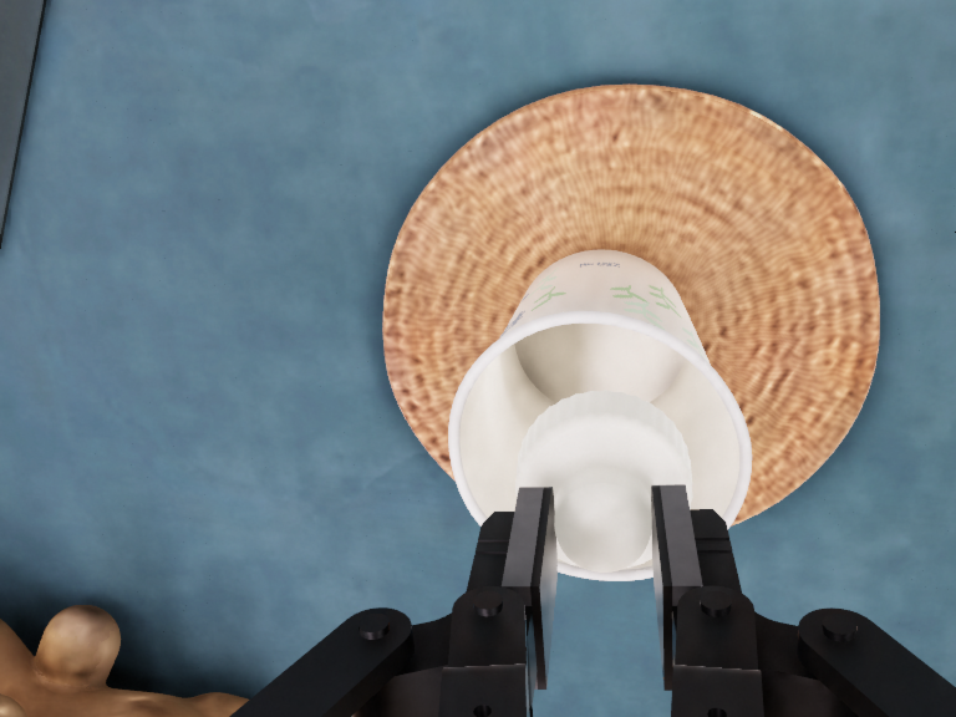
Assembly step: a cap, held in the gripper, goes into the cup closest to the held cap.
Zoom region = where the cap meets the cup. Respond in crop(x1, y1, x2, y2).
crop(376, 137, 956, 717)
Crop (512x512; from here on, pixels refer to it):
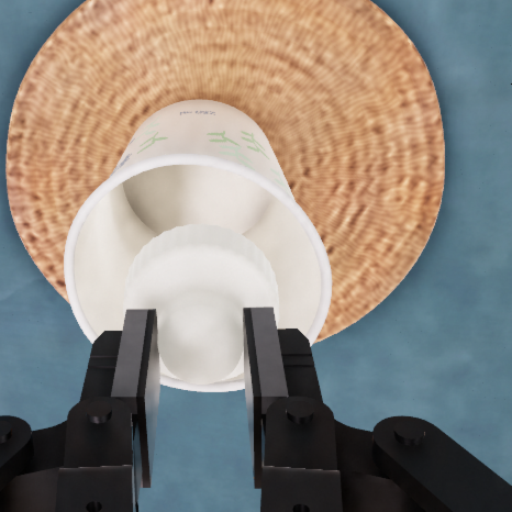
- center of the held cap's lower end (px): (200,293)
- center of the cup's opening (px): (197,281)
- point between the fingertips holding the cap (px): (200,359)
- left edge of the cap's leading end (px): (124,289)
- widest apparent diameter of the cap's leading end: 153 px
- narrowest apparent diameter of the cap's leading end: 136 px
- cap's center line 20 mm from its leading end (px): (200,331)
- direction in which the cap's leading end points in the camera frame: [0.12, -0.34, 0.93]
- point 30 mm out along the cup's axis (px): (194,341)
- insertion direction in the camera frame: [0.13, -0.40, 0.91]
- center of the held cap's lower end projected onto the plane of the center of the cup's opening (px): (201,267)

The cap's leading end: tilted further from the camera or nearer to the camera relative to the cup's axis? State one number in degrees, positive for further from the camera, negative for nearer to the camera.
3.3

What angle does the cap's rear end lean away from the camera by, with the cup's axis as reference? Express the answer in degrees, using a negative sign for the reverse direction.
-3.3

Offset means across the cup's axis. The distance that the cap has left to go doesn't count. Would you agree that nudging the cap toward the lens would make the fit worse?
Yes

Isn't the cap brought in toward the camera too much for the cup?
Yes
